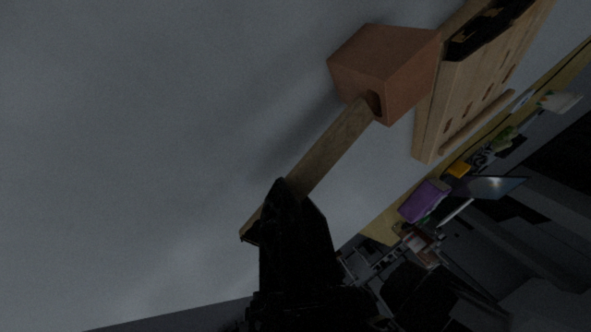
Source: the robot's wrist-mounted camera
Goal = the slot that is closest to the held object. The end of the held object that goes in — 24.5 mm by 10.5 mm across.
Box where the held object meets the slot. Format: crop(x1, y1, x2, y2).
crop(250, 20, 400, 170)
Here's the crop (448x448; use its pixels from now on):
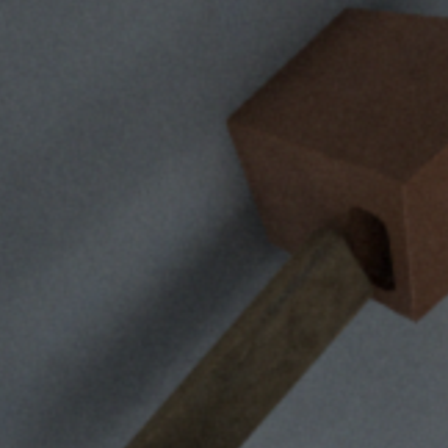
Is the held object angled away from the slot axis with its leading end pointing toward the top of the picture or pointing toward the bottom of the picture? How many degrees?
up, 7 degrees
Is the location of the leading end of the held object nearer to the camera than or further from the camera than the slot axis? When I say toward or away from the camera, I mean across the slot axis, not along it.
further
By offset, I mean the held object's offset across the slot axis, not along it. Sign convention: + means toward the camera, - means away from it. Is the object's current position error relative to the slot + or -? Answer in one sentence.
The error is -.
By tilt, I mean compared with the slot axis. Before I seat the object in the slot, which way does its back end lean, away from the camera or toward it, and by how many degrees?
Toward the camera, by 2 degrees.
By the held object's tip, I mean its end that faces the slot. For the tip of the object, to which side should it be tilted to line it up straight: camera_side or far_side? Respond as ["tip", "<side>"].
["tip", "camera_side"]
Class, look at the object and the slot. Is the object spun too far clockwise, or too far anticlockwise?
anticlockwise
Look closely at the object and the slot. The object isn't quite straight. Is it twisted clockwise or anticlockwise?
anticlockwise
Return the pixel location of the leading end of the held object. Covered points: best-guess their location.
[345, 261]
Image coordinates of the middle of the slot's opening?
[372, 251]
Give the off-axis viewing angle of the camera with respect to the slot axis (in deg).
64 degrees
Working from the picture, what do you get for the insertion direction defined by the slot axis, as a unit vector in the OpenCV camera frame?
[0.74, -0.67, -0.06]
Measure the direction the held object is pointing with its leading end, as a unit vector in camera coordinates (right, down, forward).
[0.66, -0.75, -0.02]
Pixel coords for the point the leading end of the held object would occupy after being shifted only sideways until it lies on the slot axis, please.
[368, 255]
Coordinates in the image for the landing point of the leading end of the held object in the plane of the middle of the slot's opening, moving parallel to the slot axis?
[349, 257]
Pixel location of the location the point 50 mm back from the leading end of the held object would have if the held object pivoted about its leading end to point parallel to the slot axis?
[203, 389]
